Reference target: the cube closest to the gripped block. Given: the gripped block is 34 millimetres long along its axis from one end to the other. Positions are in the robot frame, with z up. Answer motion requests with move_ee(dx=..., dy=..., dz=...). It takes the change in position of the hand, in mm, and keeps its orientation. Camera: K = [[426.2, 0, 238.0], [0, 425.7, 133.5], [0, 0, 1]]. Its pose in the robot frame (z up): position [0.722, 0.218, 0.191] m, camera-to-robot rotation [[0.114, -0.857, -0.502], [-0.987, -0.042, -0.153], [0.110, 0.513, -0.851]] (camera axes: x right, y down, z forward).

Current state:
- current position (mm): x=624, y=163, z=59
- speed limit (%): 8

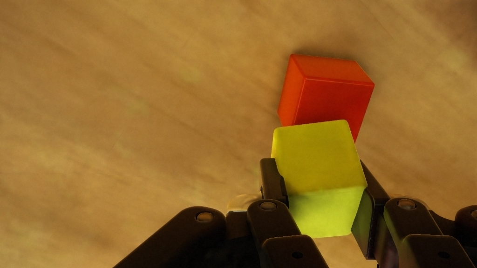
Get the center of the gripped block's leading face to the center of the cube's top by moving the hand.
move_ee(dx=7, dy=-15, dz=-19)
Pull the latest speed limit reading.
8%
